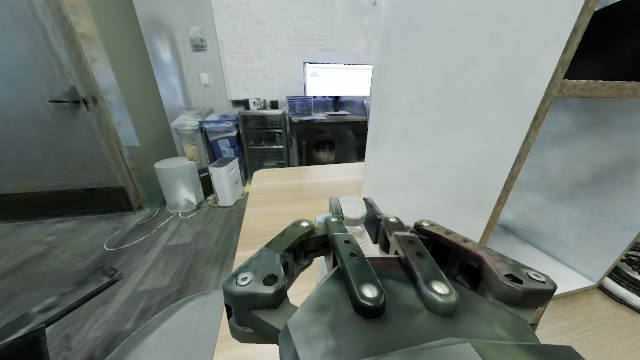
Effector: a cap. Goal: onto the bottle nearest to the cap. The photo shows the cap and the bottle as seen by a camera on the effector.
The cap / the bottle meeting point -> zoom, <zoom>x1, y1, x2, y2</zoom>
<zoom>330, 160, 430, 260</zoom>
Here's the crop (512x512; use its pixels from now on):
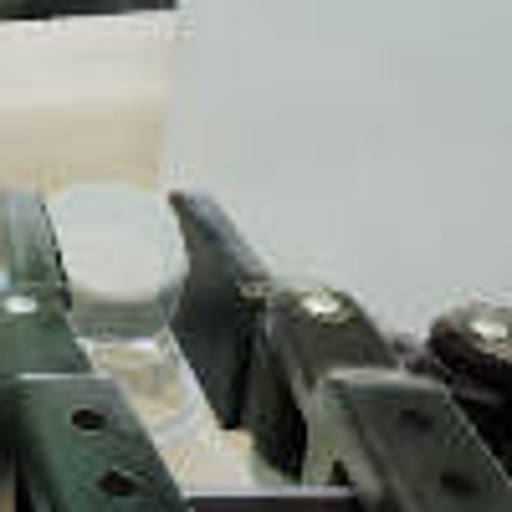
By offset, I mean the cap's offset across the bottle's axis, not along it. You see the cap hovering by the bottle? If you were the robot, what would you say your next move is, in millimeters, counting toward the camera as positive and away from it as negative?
-2.6 mm
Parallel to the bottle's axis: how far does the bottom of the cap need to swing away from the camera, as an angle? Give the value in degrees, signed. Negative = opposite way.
-15.9
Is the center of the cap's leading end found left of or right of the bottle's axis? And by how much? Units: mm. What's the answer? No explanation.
Left, 4.2 mm
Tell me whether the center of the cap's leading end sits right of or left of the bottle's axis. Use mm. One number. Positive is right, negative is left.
-4.2
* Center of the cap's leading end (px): x=104, y=279
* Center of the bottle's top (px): x=124, y=330
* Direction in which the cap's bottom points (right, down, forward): [-0.03, 0.76, 0.65]
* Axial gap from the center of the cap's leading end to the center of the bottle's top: 11.5 mm
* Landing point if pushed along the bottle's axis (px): x=99, y=336
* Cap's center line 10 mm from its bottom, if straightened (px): x=108, y=228
